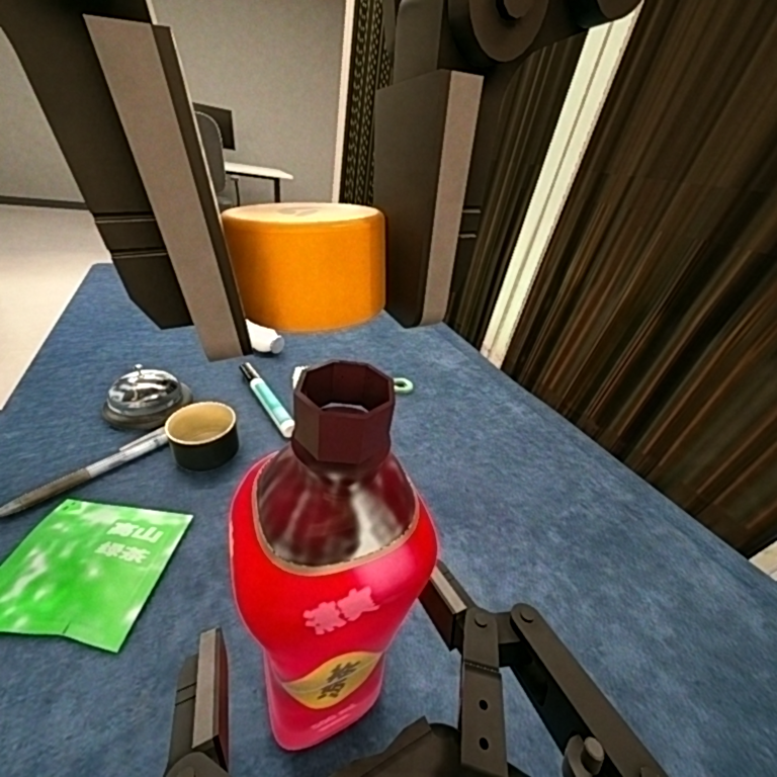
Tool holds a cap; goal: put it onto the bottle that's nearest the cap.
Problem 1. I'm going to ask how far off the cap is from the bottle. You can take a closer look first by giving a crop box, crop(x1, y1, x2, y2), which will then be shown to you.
crop(120, 100, 480, 460)
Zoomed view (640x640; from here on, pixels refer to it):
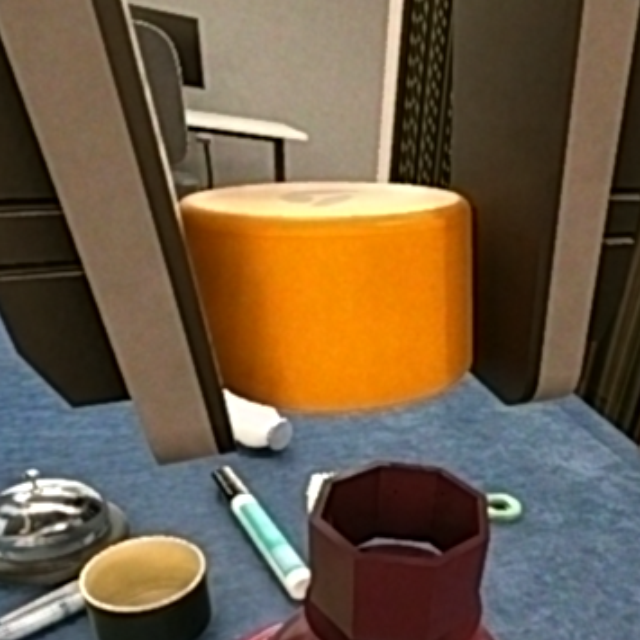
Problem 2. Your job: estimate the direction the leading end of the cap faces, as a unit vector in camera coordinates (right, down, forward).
[-0.02, 0.82, 0.57]
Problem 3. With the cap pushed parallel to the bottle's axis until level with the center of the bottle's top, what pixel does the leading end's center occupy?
(345, 482)
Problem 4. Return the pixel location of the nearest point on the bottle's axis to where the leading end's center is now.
(414, 384)
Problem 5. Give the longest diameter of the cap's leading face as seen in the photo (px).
258
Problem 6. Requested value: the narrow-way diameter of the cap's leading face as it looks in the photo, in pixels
90
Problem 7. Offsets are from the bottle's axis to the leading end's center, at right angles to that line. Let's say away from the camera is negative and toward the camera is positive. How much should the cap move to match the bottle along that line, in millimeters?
+5.3 mm
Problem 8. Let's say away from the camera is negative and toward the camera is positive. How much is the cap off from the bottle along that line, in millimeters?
-5.3 mm
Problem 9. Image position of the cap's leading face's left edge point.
(218, 364)
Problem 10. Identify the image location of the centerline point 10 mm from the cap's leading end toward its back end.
(337, 274)
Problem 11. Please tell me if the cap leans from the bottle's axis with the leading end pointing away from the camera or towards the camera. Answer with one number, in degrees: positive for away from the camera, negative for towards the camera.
-1
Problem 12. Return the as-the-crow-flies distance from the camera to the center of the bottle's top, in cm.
7.8 cm
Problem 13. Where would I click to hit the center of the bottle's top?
(403, 506)
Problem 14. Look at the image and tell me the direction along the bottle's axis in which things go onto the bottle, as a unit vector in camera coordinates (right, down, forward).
[-0.15, 0.81, 0.57]
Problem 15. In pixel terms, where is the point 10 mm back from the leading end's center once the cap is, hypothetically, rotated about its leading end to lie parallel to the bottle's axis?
(349, 275)
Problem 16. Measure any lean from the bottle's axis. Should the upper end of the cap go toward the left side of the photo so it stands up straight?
No
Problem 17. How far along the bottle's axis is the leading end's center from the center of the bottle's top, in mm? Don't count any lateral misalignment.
17.7 mm
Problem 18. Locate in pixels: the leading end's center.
(347, 361)
